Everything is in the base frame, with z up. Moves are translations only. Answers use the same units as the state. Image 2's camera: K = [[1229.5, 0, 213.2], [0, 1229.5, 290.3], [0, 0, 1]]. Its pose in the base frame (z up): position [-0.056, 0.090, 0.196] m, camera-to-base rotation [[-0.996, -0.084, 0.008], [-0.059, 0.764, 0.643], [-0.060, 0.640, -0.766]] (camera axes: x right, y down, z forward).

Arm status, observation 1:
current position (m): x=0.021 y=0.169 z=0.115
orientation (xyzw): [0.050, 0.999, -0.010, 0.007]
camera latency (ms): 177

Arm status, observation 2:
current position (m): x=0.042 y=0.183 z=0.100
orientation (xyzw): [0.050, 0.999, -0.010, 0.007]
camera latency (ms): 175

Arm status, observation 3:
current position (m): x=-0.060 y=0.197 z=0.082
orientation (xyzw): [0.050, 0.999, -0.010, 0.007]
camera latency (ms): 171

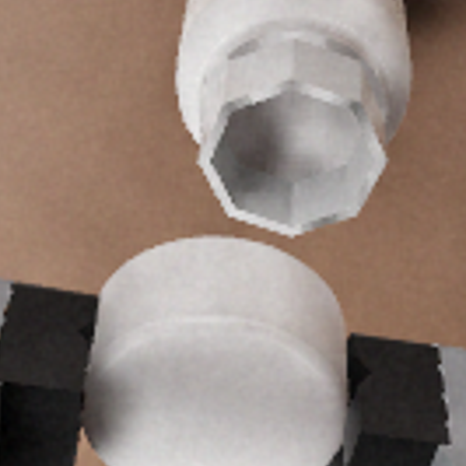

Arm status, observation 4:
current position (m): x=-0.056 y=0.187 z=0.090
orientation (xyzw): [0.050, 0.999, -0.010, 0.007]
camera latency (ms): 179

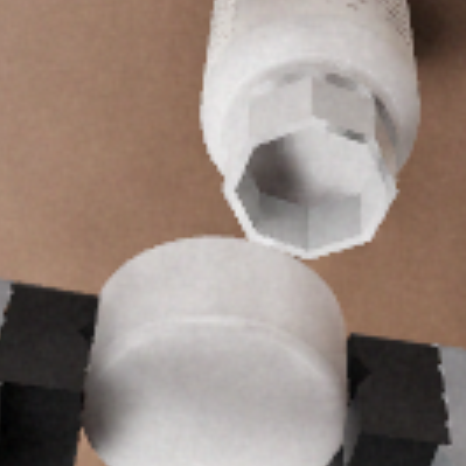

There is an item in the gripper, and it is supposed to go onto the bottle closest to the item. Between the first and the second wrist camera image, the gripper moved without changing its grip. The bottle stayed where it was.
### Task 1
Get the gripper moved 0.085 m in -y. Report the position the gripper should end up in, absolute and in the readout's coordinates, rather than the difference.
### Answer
x=-0.056 y=0.102 z=0.090
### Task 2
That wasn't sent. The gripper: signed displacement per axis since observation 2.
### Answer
x=-0.098 y=0.004 z=-0.010
